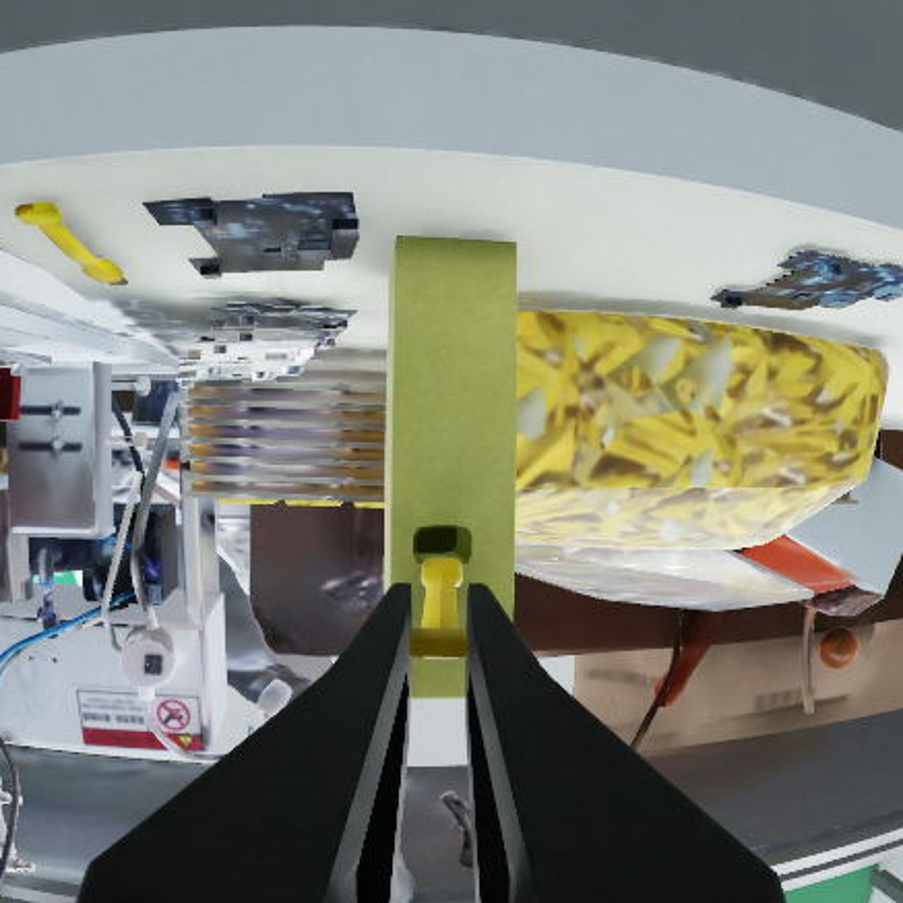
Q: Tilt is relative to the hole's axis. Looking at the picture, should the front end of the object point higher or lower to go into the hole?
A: lower
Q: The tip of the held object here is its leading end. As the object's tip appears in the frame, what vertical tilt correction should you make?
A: Tip tilted down
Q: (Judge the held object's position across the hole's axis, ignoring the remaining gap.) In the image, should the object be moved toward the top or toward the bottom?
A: Top
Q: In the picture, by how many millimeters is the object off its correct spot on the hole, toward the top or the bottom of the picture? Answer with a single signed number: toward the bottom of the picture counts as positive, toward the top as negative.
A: +3.4 mm
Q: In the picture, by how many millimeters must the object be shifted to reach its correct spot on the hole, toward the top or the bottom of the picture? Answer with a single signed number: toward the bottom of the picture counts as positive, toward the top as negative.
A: -3.4 mm
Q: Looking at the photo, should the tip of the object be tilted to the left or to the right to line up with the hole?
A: To the left.
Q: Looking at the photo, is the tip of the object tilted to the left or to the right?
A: To the right.
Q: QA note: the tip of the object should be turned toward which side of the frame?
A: Left
